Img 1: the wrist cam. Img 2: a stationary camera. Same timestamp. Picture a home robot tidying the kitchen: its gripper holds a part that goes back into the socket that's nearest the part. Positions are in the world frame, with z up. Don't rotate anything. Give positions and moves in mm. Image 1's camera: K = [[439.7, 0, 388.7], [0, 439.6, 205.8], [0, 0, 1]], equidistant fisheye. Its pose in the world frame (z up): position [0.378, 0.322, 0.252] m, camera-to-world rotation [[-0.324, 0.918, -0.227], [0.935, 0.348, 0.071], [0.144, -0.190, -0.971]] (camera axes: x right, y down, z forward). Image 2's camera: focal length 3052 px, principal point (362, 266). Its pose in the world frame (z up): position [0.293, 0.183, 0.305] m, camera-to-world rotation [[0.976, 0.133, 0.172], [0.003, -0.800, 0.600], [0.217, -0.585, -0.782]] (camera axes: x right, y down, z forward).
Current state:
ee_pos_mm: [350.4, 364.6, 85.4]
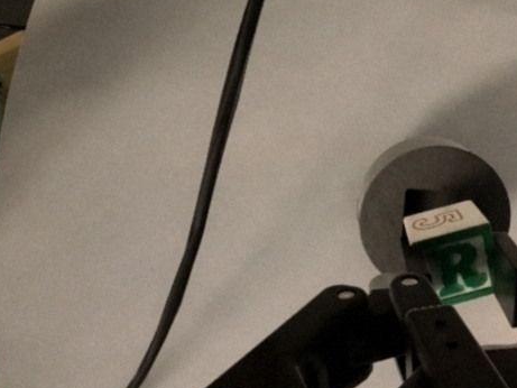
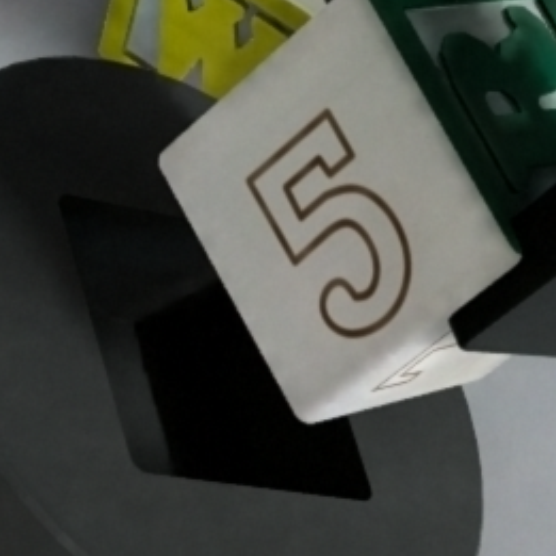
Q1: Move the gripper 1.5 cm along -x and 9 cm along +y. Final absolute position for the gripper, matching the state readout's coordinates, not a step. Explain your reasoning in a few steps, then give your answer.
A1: Now at [350.4, 364.6, 85.4]
Move by [-15.0, 90.0, 0.0]
x: 350.4 - 15.0 = 335.4
y: 364.6 + 90.0 = 454.6
z: 85.4 + 0.0 = 85.4
So: [335.4, 454.6, 85.4]
